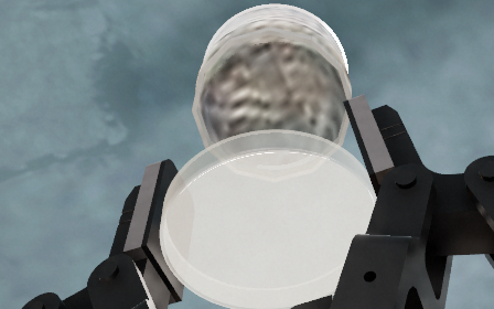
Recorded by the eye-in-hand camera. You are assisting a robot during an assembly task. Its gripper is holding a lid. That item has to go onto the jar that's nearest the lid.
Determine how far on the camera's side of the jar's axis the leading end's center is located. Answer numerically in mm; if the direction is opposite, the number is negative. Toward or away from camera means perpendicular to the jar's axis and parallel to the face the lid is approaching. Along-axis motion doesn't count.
-17.3
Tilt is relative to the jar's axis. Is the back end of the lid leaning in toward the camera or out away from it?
away
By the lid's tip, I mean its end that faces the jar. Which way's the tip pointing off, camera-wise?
Toward the camera.
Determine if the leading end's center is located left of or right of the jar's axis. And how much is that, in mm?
1.8 mm right
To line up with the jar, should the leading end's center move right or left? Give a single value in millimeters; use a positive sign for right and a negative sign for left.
-1.8
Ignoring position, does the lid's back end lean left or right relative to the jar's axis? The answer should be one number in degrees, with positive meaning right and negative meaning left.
6
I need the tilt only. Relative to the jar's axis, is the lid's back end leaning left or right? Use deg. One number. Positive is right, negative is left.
6
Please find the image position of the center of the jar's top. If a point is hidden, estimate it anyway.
[272, 108]
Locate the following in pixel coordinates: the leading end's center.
[271, 216]
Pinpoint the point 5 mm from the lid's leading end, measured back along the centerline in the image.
[272, 230]
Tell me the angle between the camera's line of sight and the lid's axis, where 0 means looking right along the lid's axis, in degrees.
44
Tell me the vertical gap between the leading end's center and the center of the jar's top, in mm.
36.9
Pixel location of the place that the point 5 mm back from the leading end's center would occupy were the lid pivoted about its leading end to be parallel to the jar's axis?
[270, 226]
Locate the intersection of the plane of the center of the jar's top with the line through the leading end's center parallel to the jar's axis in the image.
[274, 157]
